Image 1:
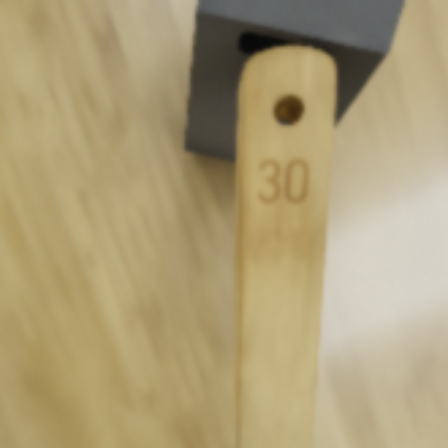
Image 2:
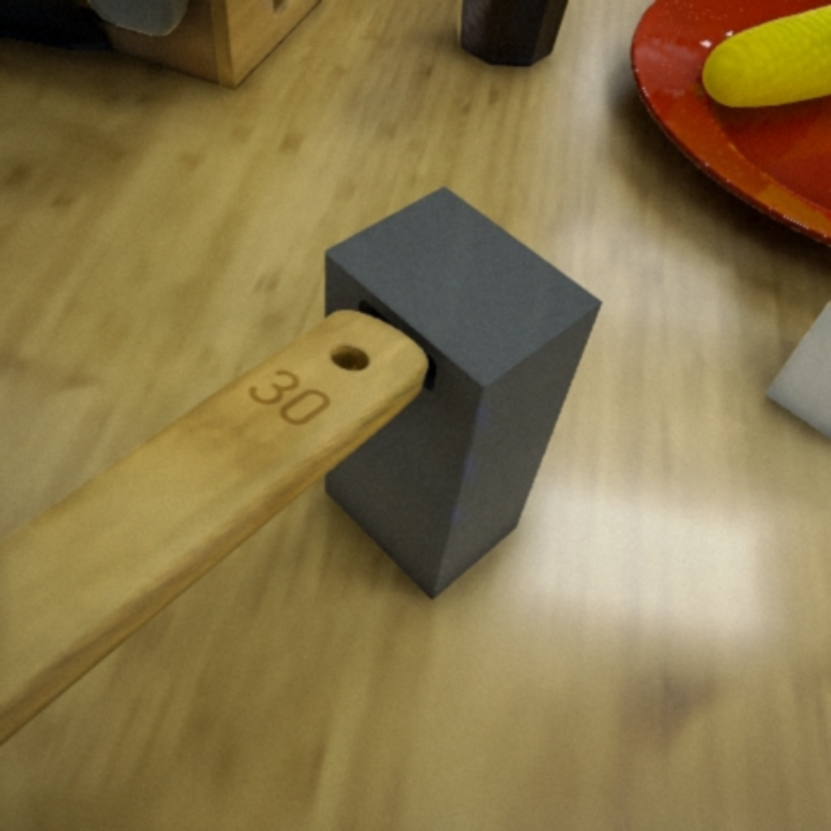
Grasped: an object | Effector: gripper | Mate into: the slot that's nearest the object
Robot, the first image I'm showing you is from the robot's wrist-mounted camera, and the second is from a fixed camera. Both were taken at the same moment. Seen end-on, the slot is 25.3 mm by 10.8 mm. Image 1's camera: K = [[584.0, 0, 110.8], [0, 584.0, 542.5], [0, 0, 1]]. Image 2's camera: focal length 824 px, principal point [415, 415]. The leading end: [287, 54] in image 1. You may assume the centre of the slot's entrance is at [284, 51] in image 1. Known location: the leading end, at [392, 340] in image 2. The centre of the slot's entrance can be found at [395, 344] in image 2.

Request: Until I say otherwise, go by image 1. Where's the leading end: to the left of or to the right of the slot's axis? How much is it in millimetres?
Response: Right, 1.1 mm
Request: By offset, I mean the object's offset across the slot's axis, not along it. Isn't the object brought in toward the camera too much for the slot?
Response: Yes
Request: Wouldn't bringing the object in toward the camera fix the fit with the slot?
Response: No
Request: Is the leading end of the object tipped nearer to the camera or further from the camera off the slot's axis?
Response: Further
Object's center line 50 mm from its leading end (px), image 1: [278, 248]
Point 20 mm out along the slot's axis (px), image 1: [262, 134]
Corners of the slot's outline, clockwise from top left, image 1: [241, 29], [335, 51], [324, 71], [236, 50]
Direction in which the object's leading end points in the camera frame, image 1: [0.03, -1.00, -0.08]
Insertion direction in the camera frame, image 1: [0.22, -0.93, -0.30]
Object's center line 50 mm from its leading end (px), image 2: [235, 462]
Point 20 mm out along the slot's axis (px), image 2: [326, 389]
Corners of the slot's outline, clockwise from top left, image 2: [359, 295], [438, 362], [432, 394], [357, 328]
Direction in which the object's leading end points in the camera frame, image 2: [0.53, -0.49, 0.70]
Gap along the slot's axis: 2.3 mm
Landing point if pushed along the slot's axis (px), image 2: [399, 335]
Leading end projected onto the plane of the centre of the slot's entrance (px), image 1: [290, 44]
